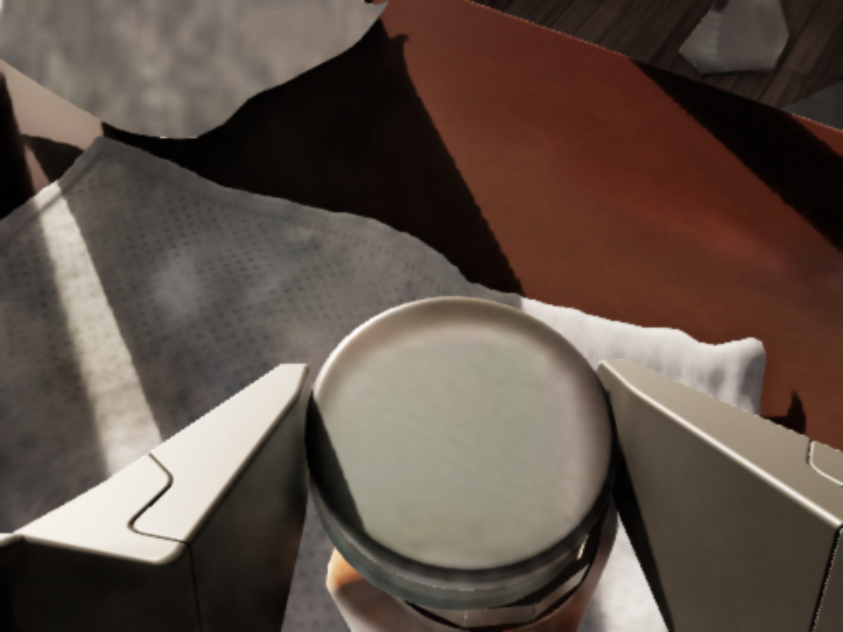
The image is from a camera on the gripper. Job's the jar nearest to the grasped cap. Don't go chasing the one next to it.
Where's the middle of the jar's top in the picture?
(483, 483)

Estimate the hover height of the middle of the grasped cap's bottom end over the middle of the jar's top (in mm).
2.0

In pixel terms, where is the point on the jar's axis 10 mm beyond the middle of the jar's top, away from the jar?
(487, 453)

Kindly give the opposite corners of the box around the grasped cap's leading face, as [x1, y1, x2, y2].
[308, 340, 599, 610]

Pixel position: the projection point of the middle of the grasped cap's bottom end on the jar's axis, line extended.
(484, 477)

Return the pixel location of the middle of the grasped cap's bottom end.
(454, 460)

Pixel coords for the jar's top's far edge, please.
(491, 377)

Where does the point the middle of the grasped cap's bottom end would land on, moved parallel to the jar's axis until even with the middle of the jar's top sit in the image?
(454, 466)

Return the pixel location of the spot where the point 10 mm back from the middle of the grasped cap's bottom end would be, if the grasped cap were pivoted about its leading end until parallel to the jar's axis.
(456, 429)

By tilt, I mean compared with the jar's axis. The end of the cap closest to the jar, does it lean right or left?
It leans left.

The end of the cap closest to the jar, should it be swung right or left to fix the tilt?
It should be swung right.

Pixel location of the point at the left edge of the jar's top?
(361, 470)

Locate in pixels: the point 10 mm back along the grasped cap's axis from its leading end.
(460, 430)
